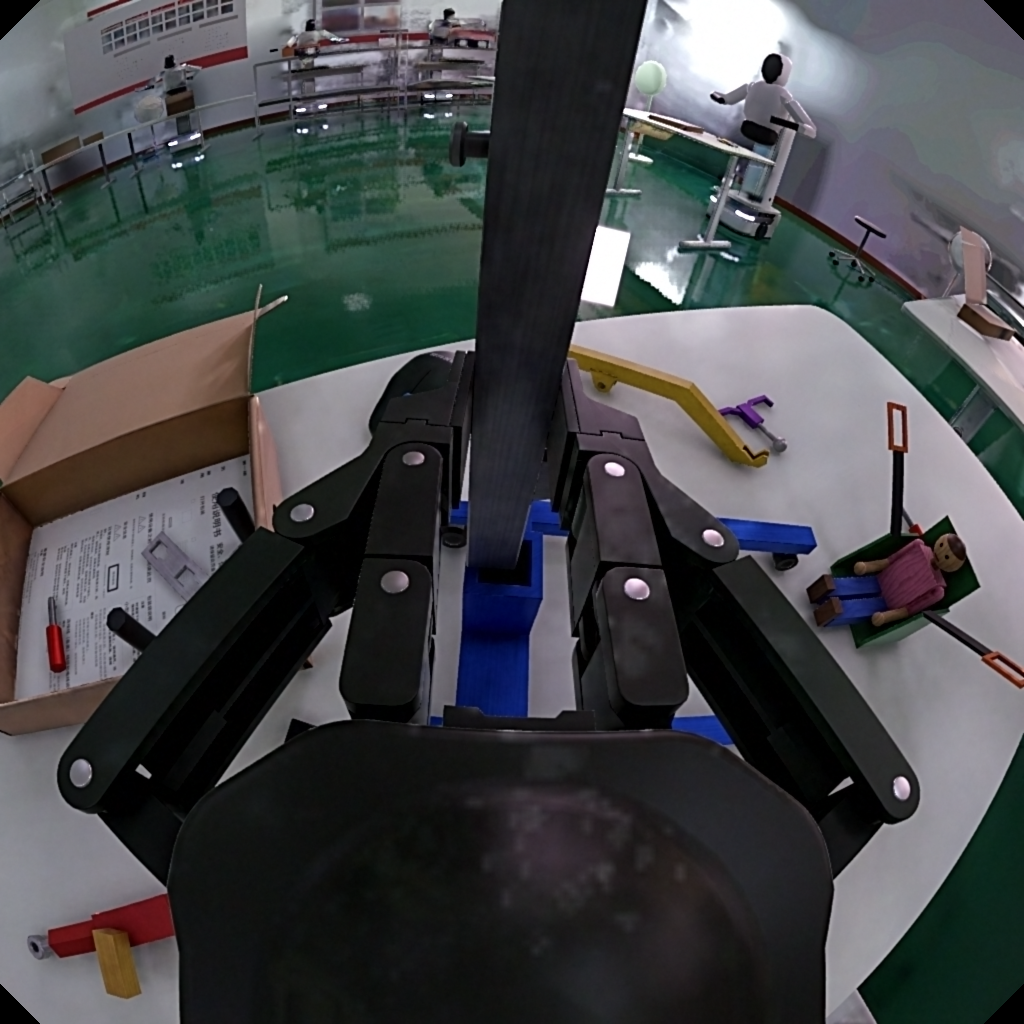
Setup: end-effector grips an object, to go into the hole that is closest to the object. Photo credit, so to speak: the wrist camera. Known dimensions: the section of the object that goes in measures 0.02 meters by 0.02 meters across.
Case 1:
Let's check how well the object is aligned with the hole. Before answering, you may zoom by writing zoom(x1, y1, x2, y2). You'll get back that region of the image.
zoom(350, 400, 570, 620)
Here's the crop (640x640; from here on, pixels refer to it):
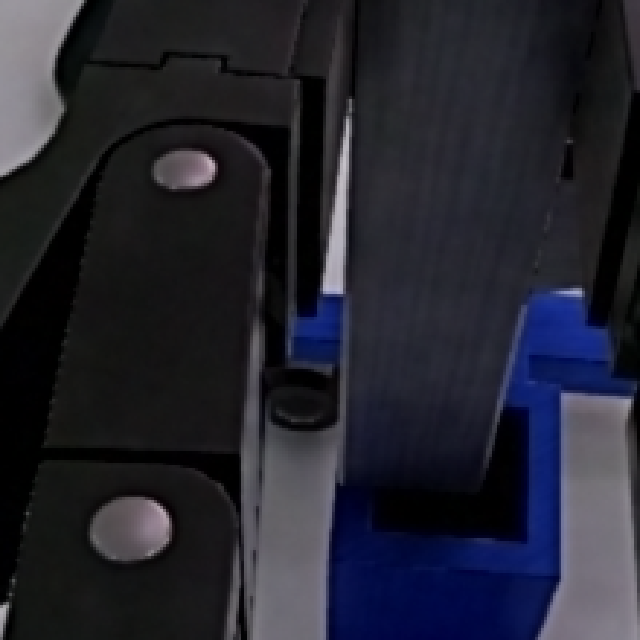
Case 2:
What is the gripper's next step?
Swing the object's top 4 deg away from the camera, pivoting on its bottom. Shift the object 0.61 cm right and 0.45 cm towards the camera. Then push it straight in.
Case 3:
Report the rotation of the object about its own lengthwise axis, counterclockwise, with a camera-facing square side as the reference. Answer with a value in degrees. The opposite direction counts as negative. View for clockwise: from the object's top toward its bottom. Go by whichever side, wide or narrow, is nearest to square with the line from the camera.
4
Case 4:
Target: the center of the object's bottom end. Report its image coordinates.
[412, 428]
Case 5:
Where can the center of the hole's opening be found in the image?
[450, 468]
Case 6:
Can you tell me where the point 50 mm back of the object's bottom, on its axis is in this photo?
[439, 224]
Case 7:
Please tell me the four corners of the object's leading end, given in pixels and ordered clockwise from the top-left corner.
[347, 363], [484, 372], [481, 497], [337, 488]
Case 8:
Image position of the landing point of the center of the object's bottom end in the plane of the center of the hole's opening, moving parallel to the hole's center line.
[411, 435]
